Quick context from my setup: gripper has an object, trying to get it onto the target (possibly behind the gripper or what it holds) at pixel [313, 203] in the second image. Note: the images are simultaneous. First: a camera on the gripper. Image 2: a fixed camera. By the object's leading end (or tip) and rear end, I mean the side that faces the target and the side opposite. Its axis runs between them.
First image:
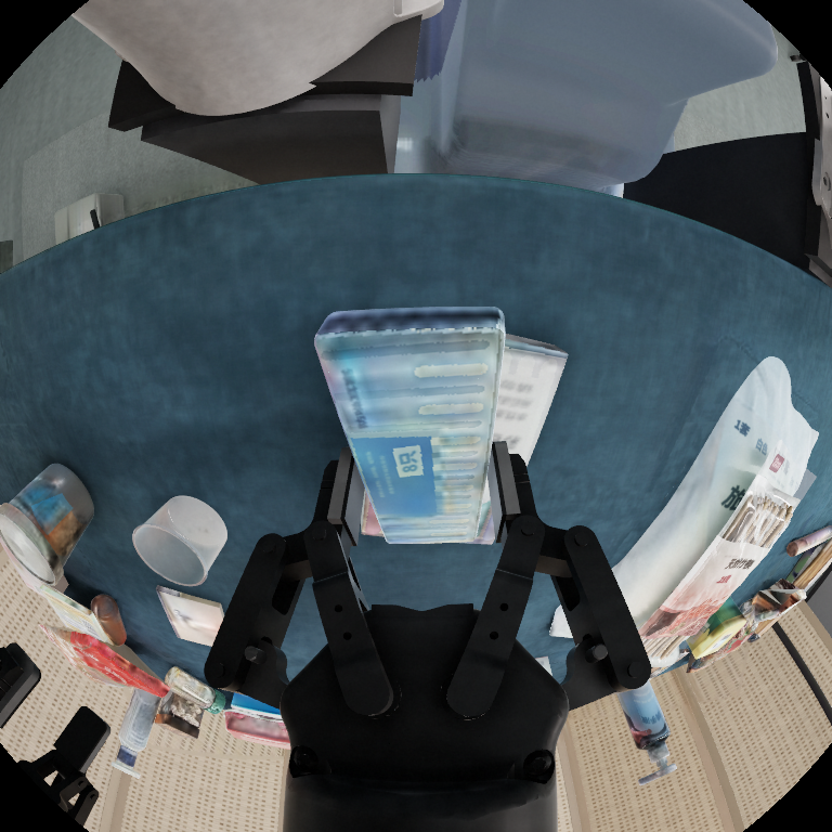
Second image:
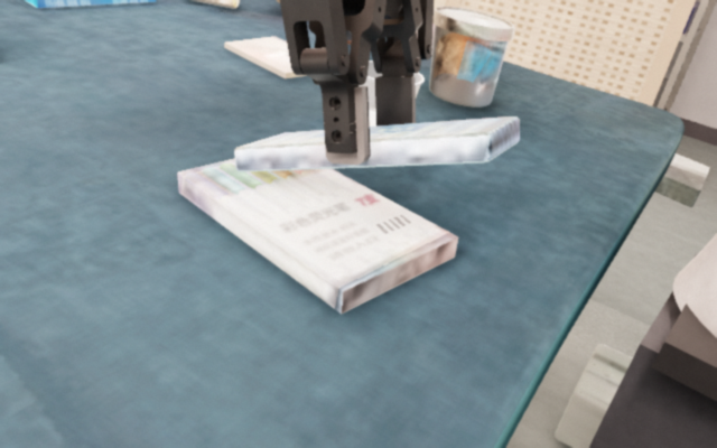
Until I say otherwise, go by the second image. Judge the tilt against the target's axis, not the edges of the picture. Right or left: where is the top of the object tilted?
left

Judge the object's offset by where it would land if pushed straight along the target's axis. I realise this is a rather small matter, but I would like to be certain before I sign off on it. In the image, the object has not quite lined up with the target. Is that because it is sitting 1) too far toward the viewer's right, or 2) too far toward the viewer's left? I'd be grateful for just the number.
1

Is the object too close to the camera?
No.

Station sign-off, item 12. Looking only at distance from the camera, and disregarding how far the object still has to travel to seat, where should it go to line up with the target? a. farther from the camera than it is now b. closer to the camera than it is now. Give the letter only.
b

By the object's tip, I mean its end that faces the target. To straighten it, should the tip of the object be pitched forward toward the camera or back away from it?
The tip should be pitched back away from the camera.

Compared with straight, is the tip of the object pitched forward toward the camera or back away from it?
The tip is pitched forward toward the camera.
